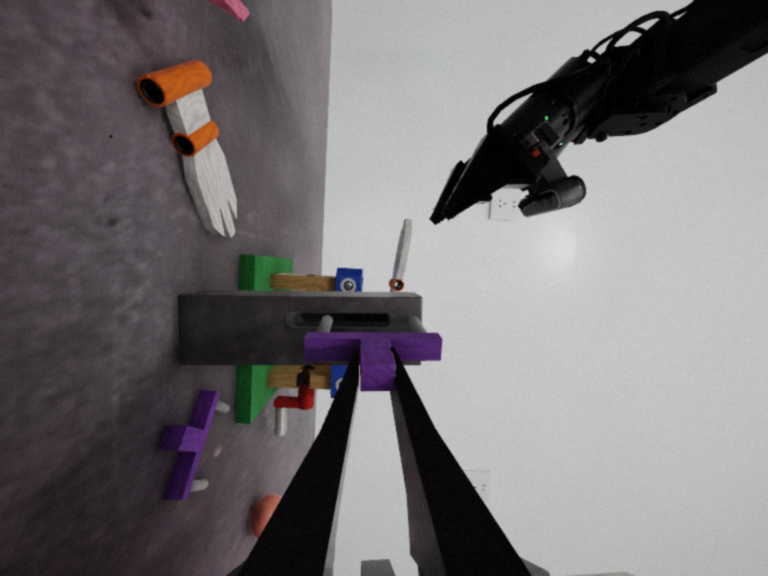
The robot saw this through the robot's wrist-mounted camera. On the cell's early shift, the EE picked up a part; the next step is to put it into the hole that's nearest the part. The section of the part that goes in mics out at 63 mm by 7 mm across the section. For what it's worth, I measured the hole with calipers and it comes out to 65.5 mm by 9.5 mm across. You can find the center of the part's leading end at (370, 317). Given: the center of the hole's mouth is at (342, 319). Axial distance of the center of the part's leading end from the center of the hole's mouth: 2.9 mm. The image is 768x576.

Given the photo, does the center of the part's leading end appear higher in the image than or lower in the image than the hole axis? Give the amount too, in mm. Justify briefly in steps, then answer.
Leading end at (370, 317), hole at (342, 319)
Gap along the axis ≈ 2.9 mm
Pushed straight in, it lands at (370, 316)
Its miss has a component of 3.1 px up in the image
Scale that way ≈ 1.45 px/mm
Offset = 3.1 / 1.45 = 2.1 mm
Answer: higher, 2.1 mm
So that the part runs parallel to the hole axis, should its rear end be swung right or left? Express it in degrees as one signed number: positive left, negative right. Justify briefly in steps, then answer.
Leading end at (370, 317)
50 mm back along its center line: (374, 347)
If it were straight, that would be at (369, 334)
The difference has a component of 4.4 px right
At about 2.0 px/mm, that's 4.4 / 2.0 = 2.2 mm
Its rear end leans asin(2.2 / 50) = 3° that way, so its leading end points left
Answer: +3
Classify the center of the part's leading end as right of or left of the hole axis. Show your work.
Leading end at (370, 317), hole at (342, 319)
Gap along the axis ≈ 2.9 mm
Pushed straight in, it lands at (370, 316)
Its miss has a component of 28.1 px right
Scale that way ≈ 1.47 px/mm
Offset = 28.1 / 1.47 = 19.1 mm
Answer: right
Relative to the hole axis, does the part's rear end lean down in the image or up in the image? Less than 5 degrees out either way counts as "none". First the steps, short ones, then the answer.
Leading end at (370, 317)
50 mm back along its center line: (374, 347)
If it were straight, that would be at (369, 334)
The difference has a component of 13.6 px down in the image
At about 1.97 px/mm, that's 13.6 / 1.97 = 6.9 mm
Its rear end leans asin(6.9 / 50) = 8° that way, so its leading end points up in the image
Answer: down
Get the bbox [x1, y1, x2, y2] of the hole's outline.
[293, 312, 390, 327]
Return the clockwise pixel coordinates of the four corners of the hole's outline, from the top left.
(293, 312), (390, 313), (390, 327), (293, 326)
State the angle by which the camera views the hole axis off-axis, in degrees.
12 degrees
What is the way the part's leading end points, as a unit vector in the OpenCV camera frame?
[-0.08, -0.21, 0.98]
